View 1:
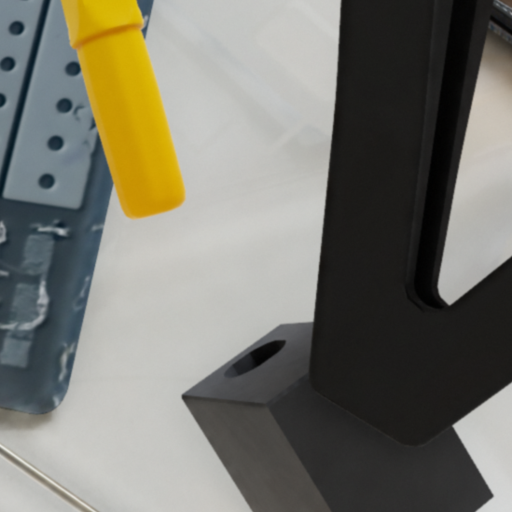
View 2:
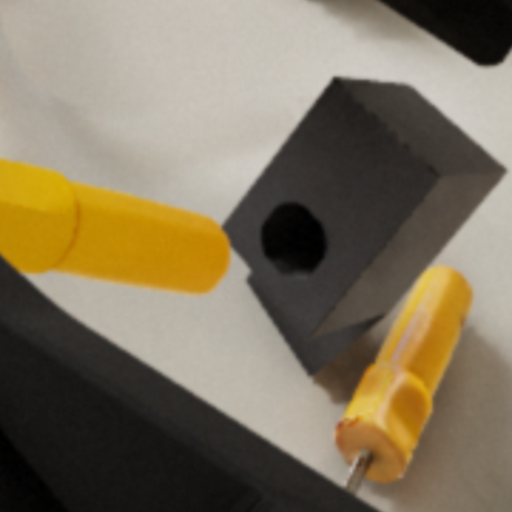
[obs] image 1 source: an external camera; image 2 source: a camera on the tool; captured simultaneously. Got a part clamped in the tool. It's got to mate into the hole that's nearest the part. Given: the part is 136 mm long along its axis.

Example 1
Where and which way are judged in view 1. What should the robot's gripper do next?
Swing the part's tail end 16° left and 4° to the near side, pivoting on its leading end. Shift the part 1.2 mm right and 2.6 mm to the far side. Then guide it straight in.
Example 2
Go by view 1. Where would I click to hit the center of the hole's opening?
(254, 358)
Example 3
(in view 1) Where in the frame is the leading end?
(157, 214)
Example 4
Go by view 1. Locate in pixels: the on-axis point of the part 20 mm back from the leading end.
(125, 100)
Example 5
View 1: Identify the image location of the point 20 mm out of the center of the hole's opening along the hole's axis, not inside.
(195, 262)
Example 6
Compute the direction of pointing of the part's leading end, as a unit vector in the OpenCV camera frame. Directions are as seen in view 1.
[0.28, 0.96, 0.07]
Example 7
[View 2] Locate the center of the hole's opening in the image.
(292, 240)
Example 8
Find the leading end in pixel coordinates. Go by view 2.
(209, 257)
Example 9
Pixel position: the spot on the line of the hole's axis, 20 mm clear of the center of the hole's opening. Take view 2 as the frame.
(231, 250)
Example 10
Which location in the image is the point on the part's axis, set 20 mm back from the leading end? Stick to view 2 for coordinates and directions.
(108, 236)
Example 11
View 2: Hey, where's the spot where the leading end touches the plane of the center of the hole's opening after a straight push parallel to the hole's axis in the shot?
(307, 240)
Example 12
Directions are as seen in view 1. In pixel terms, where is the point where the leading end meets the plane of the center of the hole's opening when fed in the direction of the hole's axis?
(250, 365)
